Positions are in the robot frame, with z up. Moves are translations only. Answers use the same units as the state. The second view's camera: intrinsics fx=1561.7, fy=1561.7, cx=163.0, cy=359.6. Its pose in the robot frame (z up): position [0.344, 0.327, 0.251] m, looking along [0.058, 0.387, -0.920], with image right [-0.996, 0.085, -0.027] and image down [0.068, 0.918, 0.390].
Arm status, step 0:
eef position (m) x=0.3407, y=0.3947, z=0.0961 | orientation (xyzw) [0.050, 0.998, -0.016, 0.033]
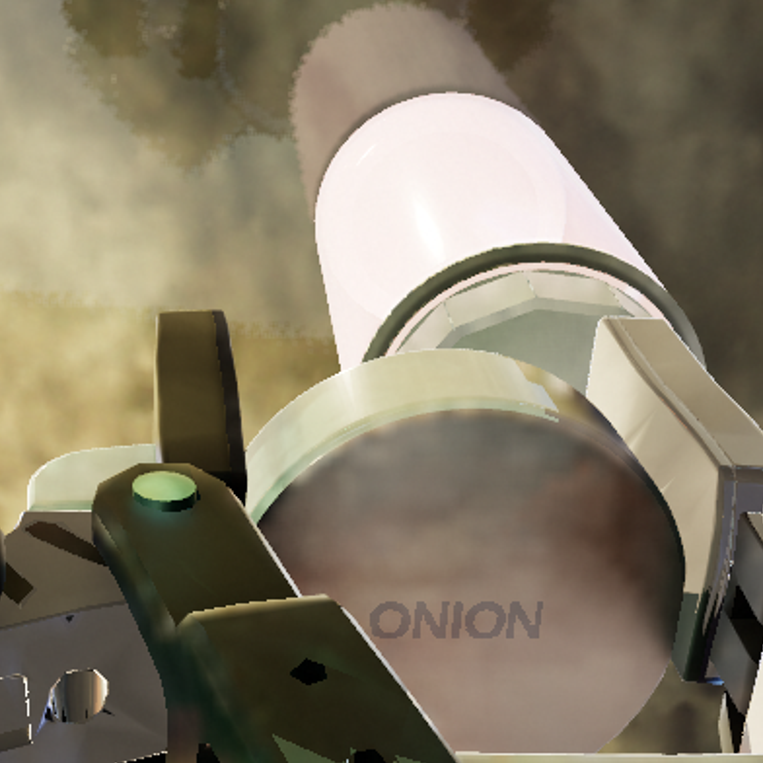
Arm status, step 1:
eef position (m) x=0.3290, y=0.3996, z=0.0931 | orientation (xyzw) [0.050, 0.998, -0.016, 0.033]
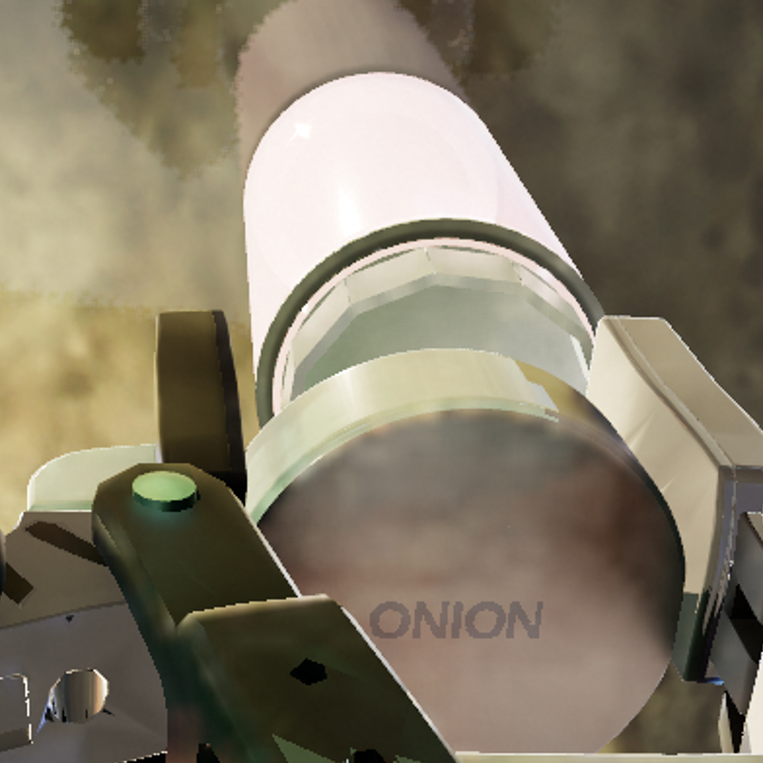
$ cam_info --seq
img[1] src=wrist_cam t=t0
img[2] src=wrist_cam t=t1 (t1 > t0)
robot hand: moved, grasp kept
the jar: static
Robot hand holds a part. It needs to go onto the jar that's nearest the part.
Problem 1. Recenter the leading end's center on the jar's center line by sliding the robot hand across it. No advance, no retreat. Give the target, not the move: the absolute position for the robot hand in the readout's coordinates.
x=0.3234, y=0.3987, z=0.0931
